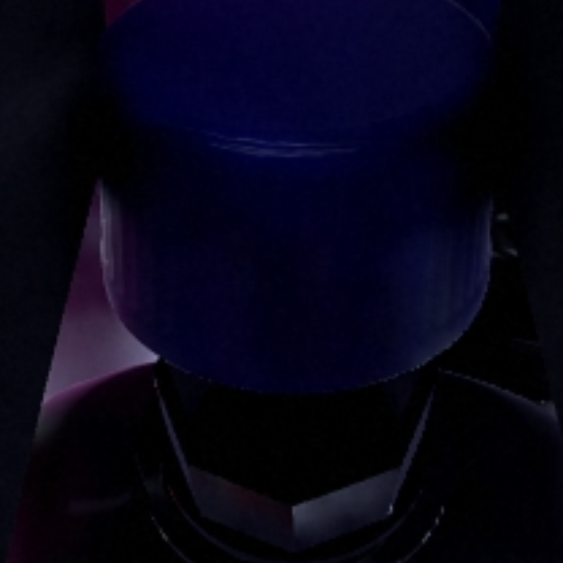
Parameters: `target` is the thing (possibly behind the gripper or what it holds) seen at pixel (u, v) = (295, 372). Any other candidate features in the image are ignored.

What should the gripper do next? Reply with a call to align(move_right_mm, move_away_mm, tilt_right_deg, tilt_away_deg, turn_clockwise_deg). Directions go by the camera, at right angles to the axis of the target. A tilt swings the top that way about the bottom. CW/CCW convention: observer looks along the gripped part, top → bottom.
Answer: align(0.0, -3.9, 0, -21, 0)
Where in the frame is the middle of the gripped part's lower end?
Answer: (296, 262)
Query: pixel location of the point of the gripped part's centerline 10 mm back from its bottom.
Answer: (296, 151)
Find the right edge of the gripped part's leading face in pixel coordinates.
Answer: (486, 258)
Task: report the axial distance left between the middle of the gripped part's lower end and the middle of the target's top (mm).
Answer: 12
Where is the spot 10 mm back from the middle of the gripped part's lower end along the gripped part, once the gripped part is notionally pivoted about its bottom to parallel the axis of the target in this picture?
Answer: (296, 188)
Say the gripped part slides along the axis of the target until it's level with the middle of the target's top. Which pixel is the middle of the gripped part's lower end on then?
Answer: (296, 331)
